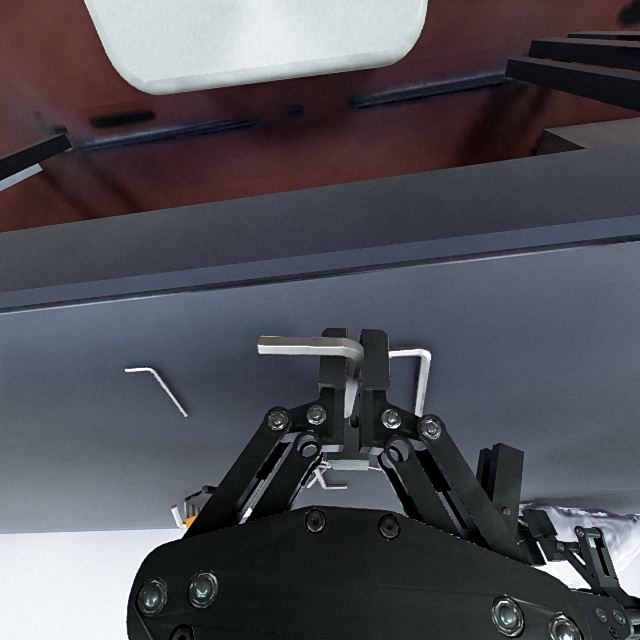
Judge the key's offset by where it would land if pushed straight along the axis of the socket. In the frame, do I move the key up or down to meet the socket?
up
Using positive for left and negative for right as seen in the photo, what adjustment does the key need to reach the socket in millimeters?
-3.9 mm
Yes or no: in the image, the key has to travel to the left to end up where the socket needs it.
No
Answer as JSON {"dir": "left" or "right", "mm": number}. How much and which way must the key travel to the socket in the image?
{"dir": "right", "mm": 3.9}
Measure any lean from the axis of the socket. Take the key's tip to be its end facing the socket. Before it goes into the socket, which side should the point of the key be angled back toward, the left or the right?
It should be angled back toward the right.
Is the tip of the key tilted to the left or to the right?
The tip is tilted to the left.
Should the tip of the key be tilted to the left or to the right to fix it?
The tip should be tilted to the right.
